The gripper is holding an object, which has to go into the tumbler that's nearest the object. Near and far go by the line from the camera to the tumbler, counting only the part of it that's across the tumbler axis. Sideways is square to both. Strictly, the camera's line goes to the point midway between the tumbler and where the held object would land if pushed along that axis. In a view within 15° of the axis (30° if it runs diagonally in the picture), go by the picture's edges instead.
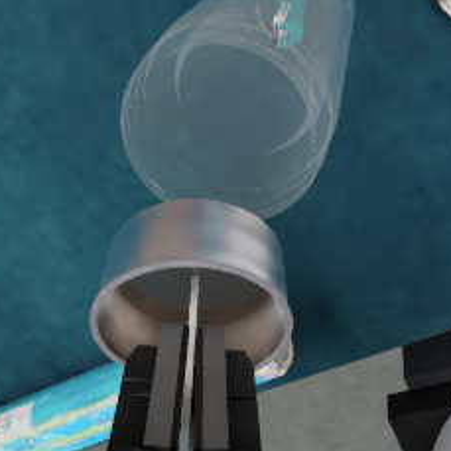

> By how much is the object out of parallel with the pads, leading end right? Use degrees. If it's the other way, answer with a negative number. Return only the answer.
0

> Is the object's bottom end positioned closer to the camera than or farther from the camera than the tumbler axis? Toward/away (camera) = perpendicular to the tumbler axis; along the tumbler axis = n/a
Farther

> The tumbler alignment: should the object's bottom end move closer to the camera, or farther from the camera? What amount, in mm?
26.0 mm closer

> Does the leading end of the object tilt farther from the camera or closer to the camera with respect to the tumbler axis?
Closer

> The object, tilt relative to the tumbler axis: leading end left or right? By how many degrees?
16° left

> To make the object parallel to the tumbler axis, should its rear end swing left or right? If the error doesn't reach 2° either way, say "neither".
Left
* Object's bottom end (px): (196, 260)
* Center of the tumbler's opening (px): (219, 134)
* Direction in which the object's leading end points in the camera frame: [-0.02, -0.60, 0.80]
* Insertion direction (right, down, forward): [0.17, -0.35, 0.92]
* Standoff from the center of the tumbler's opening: 23.8 mm
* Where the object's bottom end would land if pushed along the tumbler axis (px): (216, 217)
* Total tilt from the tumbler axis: 20°
